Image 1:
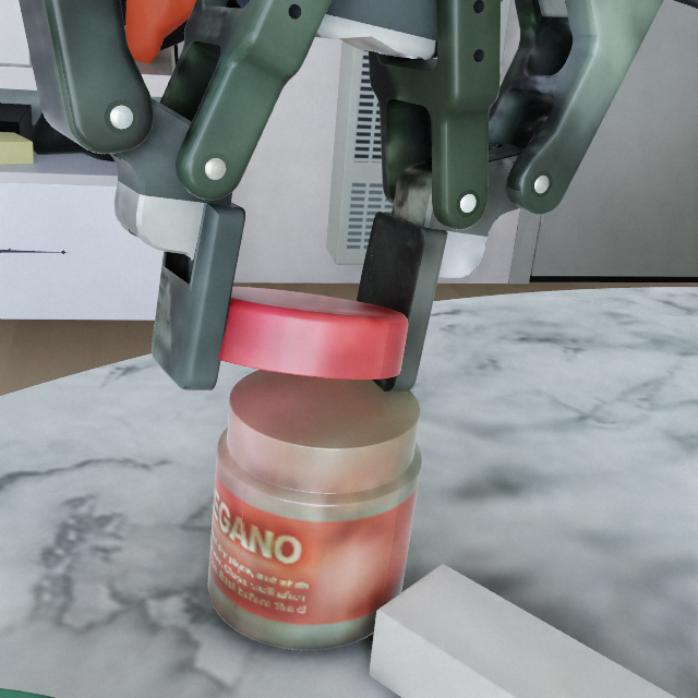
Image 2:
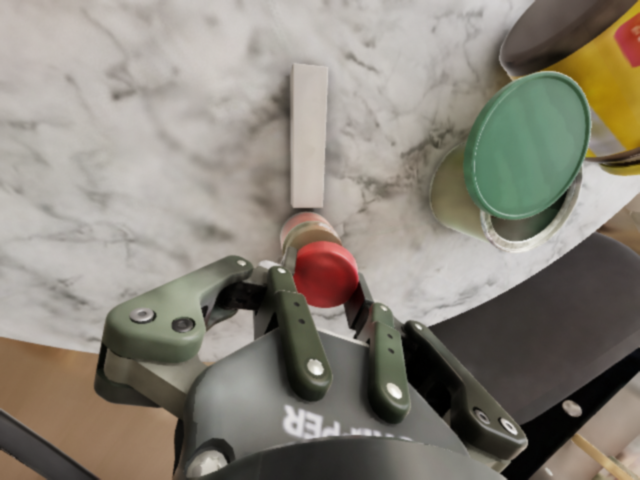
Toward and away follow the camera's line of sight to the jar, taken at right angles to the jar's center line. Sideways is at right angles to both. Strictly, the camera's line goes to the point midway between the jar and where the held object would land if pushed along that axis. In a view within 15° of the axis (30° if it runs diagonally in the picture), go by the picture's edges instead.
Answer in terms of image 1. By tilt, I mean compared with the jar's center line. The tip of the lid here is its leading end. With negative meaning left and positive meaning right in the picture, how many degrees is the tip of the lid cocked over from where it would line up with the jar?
-3.4°
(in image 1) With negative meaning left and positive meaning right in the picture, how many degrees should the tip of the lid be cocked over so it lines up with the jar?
3.4°
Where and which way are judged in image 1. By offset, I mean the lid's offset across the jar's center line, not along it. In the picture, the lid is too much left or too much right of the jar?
Too much left
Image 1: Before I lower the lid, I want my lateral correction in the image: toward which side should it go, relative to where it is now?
The right.
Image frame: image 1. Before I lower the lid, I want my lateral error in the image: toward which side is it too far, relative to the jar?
The left.
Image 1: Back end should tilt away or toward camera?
toward
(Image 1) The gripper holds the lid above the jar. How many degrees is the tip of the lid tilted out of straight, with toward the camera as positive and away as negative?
+16.3°
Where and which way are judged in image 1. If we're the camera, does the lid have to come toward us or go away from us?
toward us
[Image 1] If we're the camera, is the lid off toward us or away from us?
away from us
